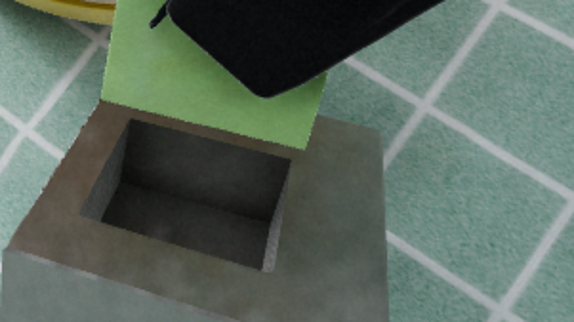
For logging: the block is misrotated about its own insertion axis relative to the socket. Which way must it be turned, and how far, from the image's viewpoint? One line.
clockwise 4 degrees
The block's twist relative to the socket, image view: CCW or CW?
CCW
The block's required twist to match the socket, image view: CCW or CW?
CW
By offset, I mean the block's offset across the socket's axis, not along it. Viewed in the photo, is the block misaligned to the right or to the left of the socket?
Left
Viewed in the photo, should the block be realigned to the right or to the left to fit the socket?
Right
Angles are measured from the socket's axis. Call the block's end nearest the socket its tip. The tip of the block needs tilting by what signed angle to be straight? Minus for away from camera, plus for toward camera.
-8°
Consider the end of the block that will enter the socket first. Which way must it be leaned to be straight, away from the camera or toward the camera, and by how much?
Away from the camera, 8°
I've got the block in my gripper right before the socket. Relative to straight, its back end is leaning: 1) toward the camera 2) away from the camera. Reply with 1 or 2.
2
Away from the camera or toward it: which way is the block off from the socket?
toward
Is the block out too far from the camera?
No
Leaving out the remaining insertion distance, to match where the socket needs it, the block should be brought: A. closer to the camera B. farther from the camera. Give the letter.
B
